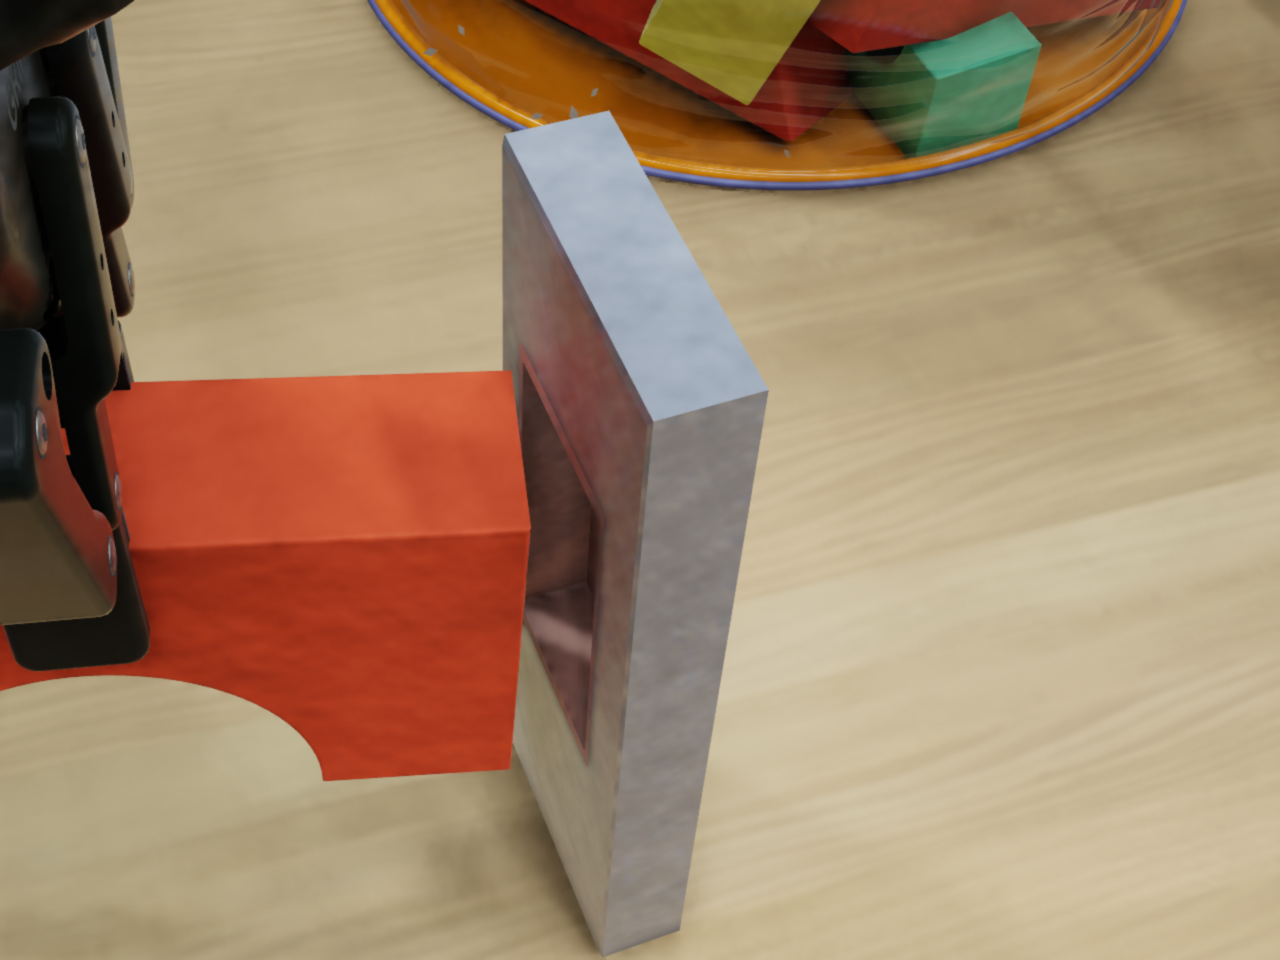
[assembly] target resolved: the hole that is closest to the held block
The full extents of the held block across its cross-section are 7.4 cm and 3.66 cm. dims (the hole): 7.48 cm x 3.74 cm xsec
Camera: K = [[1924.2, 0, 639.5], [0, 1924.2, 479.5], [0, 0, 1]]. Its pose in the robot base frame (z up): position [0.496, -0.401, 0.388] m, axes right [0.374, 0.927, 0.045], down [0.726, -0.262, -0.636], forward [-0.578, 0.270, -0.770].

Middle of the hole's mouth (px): (555, 566)
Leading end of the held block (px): (510, 578)
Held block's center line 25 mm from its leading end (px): (373, 585)
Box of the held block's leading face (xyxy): [494, 368, 531, 770]
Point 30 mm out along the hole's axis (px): (400, 611)
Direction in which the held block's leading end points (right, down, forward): [0.99, -0.04, 0.16]
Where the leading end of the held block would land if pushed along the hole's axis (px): (555, 565)
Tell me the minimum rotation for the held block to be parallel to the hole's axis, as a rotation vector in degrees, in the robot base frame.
[3, 0, 14]
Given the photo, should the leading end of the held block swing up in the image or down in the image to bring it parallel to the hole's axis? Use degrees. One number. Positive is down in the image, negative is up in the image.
-13
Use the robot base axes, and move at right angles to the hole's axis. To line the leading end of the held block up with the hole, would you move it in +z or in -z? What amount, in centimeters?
0.0 cm
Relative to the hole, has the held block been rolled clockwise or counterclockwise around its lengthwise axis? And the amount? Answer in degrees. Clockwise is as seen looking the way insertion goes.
2 degrees counterclockwise
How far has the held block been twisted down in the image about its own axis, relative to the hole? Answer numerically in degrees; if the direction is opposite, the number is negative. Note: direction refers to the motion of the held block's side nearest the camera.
-2
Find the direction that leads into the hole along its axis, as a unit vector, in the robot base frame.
[0.00, 1.00, 0.00]
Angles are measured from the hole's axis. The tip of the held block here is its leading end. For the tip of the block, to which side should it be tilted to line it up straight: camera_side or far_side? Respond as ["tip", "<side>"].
["tip", "far_side"]
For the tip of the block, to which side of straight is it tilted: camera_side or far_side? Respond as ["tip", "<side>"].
["tip", "camera_side"]
